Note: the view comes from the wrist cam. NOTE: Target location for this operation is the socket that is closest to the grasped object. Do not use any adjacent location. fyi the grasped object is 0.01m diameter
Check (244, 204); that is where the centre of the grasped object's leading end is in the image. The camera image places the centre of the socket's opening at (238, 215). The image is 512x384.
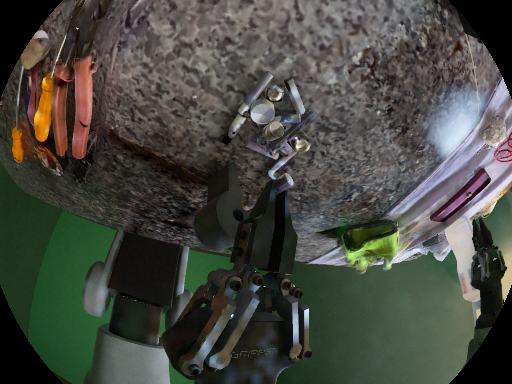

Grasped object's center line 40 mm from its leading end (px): (284, 182)
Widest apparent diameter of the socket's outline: 14 px
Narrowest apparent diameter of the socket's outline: 9 px
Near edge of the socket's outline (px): (234, 217)
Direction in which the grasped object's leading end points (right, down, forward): [-0.72, 0.43, 0.55]
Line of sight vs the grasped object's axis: 51°
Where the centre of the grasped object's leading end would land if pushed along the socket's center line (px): (233, 211)
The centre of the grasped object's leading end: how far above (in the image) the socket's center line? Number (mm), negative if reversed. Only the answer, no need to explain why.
5
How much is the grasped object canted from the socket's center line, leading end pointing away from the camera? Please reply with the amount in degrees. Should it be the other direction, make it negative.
-1
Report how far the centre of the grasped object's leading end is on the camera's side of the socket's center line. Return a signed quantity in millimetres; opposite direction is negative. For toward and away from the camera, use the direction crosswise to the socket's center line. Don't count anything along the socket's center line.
3
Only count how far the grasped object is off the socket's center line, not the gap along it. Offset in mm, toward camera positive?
3 mm
